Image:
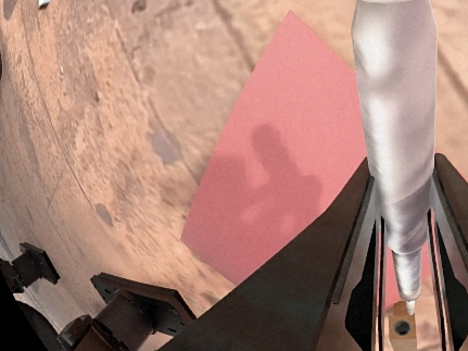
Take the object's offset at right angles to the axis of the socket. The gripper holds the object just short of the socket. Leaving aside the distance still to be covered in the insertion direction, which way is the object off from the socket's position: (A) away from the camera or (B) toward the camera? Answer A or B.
A

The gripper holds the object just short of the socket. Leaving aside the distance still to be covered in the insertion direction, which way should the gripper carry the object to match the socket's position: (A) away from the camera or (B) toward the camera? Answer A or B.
B

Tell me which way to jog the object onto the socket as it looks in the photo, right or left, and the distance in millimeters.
Left, 6 millimeters

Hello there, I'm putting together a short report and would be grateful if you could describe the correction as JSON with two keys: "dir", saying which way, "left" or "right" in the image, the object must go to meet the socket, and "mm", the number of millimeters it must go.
{"dir": "left", "mm": 6}
